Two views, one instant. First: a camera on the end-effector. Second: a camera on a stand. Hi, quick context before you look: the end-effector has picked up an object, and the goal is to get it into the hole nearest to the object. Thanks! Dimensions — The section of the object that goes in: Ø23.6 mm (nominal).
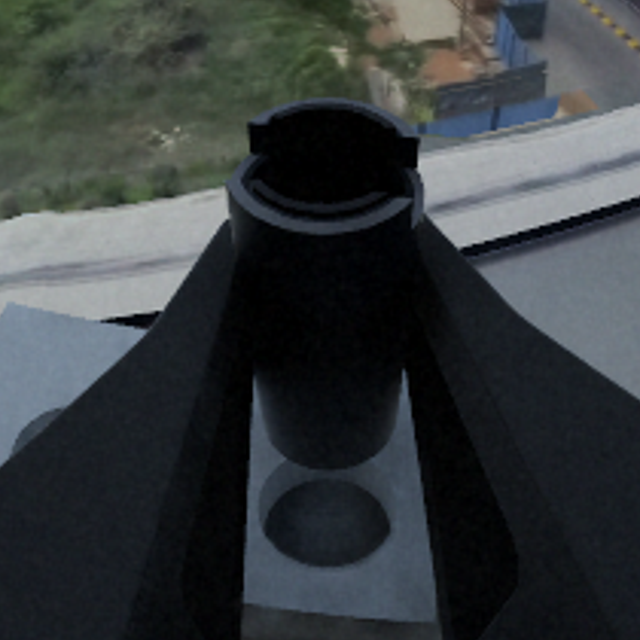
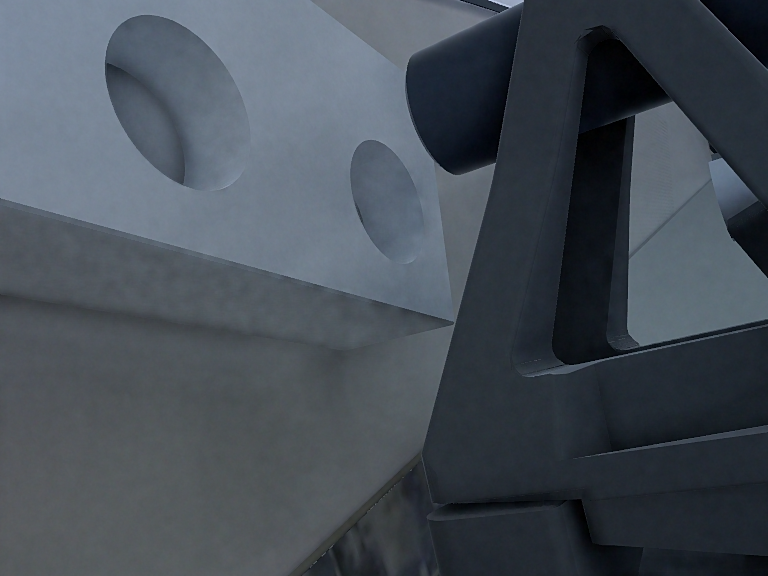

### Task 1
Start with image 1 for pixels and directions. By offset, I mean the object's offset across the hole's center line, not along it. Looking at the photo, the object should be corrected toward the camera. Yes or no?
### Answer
Yes
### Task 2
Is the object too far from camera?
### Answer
Yes
